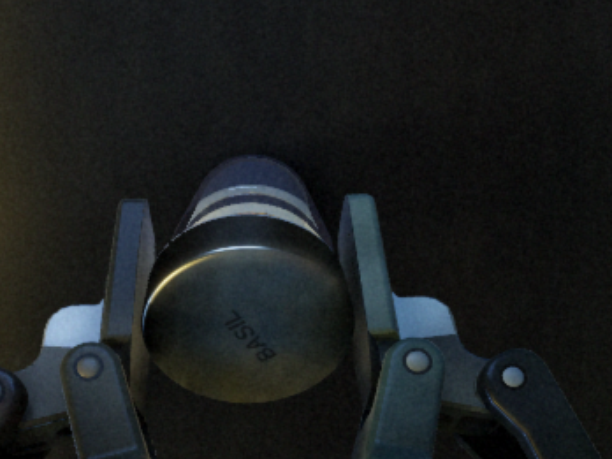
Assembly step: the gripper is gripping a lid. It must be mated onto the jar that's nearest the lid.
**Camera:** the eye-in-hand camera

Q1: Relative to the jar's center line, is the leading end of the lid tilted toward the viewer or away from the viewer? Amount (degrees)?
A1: 19° toward
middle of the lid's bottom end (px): x=247, y=295
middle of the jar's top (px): x=251, y=268
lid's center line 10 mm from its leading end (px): x=247, y=324
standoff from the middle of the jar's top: 20.8 mm
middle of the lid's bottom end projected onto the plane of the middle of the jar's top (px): x=248, y=269
